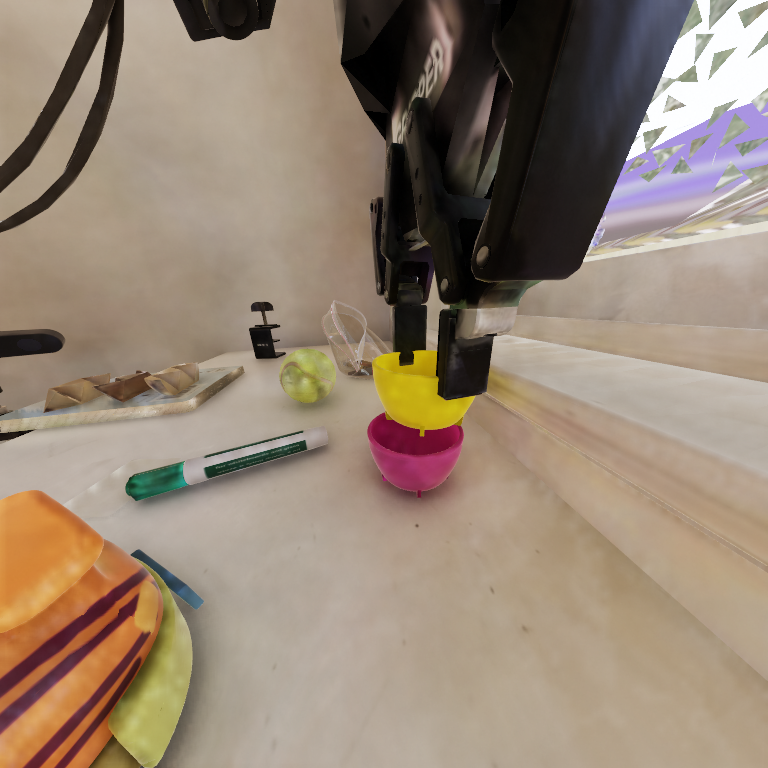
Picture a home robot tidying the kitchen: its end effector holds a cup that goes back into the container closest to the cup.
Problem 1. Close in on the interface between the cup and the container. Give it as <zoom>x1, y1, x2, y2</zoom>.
<zoom>310, 330, 490, 510</zoom>
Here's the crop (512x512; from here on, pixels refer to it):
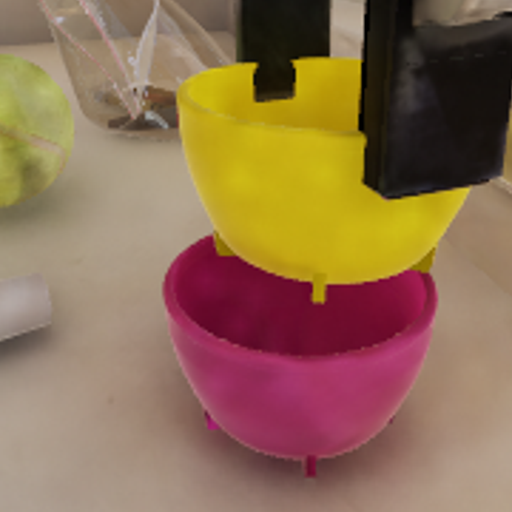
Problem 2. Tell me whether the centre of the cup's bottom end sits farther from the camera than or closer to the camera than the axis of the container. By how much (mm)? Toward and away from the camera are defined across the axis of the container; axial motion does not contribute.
Closer, 2.2 mm
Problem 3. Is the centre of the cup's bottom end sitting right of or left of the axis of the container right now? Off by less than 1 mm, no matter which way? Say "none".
Right
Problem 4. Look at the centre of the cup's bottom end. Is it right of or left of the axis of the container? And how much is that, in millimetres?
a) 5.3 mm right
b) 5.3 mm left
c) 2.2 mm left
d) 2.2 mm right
a
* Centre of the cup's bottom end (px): [321, 246]
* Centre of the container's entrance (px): [296, 276]
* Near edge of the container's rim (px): [292, 354]
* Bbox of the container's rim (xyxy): [173, 222, 425, 354]
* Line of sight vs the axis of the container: 59°
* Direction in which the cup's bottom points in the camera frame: [0.01, 0.94, 0.34]
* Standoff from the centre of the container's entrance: 8.9 mm
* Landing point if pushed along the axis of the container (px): [320, 282]
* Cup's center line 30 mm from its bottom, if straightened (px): [324, 108]
